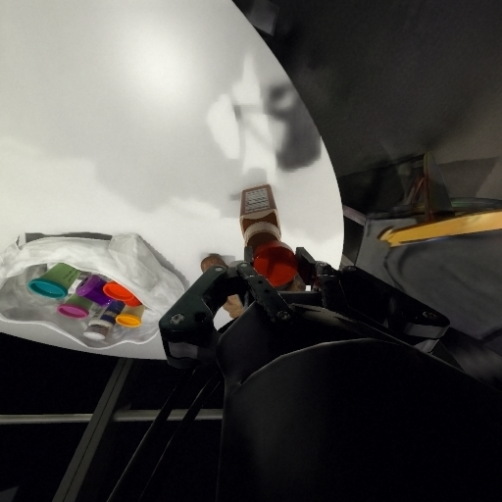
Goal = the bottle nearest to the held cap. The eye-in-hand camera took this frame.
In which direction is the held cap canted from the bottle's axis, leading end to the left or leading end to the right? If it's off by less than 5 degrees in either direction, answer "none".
none

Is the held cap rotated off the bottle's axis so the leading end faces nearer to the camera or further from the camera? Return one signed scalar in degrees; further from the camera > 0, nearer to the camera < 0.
18

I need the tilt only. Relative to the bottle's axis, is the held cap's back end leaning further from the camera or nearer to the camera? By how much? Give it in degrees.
nearer, 18 degrees

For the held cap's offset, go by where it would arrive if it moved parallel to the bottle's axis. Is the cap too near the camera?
No
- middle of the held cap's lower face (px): (273, 260)
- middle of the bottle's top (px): (262, 245)
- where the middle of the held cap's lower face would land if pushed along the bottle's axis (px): (272, 252)
